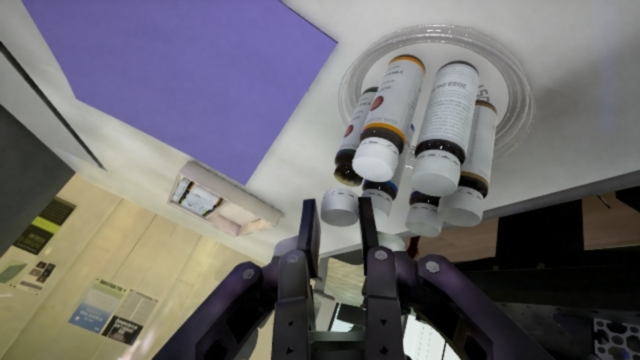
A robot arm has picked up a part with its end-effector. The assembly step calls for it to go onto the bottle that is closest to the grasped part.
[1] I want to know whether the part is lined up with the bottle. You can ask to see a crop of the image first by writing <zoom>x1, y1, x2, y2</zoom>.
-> <zoom>300, 150, 400, 250</zoom>
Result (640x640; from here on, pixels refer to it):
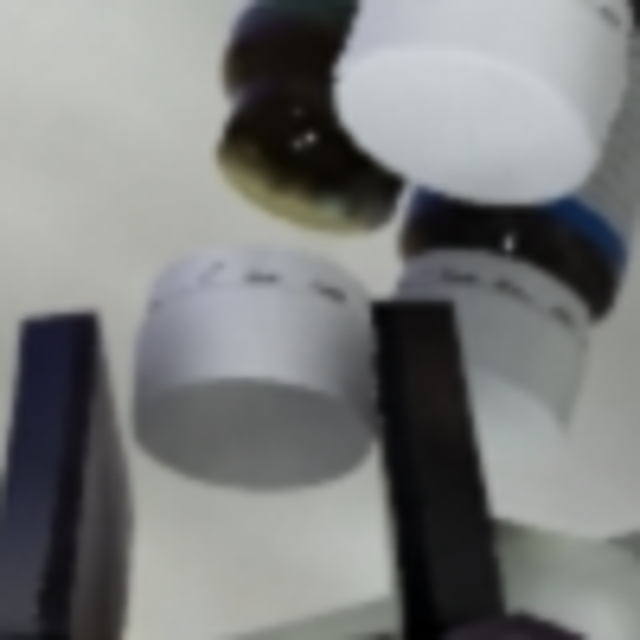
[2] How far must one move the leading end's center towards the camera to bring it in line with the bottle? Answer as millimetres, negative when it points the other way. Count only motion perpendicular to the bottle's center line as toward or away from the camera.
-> -3
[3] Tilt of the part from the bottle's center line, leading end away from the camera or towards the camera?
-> Away
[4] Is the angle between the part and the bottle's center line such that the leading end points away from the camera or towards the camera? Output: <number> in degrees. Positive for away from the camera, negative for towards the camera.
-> 8
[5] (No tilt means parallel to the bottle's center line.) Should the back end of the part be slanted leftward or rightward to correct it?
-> It should be slanted leftward.
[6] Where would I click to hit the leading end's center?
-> (260, 306)
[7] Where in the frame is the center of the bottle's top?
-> (305, 182)
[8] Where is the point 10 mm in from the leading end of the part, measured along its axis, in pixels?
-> (254, 403)
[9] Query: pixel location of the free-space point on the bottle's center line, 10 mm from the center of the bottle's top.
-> (272, 270)
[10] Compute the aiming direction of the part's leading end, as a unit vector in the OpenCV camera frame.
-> [0.10, -0.82, 0.57]
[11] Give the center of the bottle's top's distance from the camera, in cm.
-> 18.1 cm
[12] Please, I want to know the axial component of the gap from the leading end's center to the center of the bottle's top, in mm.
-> 15 mm
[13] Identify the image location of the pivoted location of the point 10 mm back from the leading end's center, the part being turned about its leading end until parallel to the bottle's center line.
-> (224, 403)
